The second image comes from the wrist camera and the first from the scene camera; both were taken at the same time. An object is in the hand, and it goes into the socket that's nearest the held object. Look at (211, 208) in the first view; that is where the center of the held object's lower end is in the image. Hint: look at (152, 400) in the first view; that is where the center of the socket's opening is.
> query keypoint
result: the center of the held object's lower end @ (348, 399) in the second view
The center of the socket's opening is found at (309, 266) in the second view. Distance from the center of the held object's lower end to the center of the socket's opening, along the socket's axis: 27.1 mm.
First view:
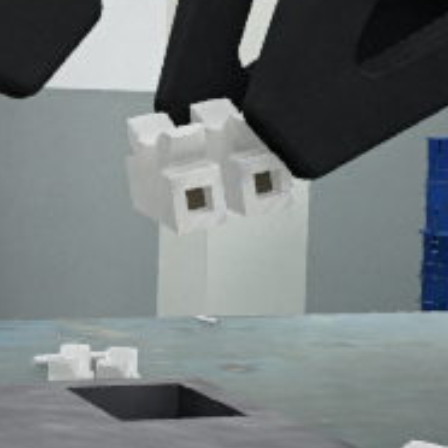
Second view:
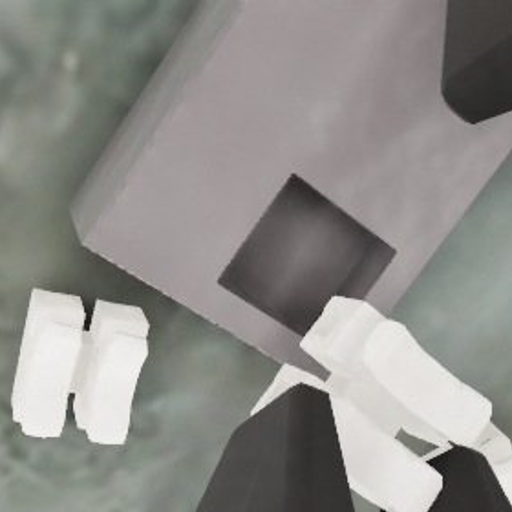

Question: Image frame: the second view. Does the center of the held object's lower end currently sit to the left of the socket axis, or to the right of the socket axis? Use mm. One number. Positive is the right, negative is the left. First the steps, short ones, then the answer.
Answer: Leading end at (348, 399), socket at (309, 266)
Gap along the axis ≈ 27.1 mm
Pushed straight in, it lands at (280, 318)
Its miss has a component of 30.0 px to the left
Scale that way ≈ 6.56 px/mm
Offset = 30.0 / 6.56 = 4.6 mm
Answer: -4.6
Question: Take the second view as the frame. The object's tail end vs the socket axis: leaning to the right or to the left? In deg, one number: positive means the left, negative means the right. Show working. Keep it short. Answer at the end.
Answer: Leading end at (348, 399)
10 mm back along its center line: (388, 416)
If it were straight, that would be at (382, 439)
The difference has a component of 7.5 px to the right
At about 8.5 px/mm, that's 7.5 / 8.5 = 0.9 mm
Its tail end leans asin(0.9 / 10) = 5° that way, so its leading end points to the left
Answer: -5
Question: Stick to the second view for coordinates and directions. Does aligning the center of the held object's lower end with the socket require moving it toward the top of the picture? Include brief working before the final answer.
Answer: Leading end at (348, 399), socket at (309, 266)
Gap along the axis ≈ 27.1 mm
Pushed straight in, it lands at (280, 318)
Its miss has a component of 47.8 px toward the bottom of the picture
Scale that way ≈ 6.47 px/mm
Offset = 47.8 / 6.47 = 7.4 mm
Answer: yes
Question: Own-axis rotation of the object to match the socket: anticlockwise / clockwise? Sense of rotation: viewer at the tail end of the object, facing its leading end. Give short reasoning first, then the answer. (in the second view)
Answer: Across its leading end, its midline runs from (307, 457) to (388, 342)
Matched to the socket, that would run from (313, 461) to (383, 338)
So it's rolled about 6° clockwise
Answer: anticlockwise
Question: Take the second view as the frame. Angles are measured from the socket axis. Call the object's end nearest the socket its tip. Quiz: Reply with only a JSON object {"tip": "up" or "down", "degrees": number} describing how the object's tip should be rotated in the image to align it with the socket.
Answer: {"tip": "up", "degrees": 15}
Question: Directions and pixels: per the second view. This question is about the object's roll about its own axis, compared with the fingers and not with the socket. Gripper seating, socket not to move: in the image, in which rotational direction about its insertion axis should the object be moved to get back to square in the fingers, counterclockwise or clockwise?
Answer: Counterclockwise
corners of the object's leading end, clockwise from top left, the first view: (133, 209), (239, 184), (297, 206), (178, 235)
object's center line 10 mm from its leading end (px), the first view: (200, 140)
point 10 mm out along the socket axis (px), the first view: (154, 330)
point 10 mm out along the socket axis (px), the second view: (334, 289)
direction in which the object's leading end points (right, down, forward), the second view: [-0.41, -0.18, 0.89]
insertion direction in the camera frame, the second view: [-0.34, -0.44, 0.83]
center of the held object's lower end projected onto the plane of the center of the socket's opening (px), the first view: (204, 397)
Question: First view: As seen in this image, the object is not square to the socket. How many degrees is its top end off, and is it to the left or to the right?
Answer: 11 degrees, to the left
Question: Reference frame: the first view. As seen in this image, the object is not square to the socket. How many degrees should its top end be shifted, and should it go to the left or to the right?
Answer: 11 degrees, to the right
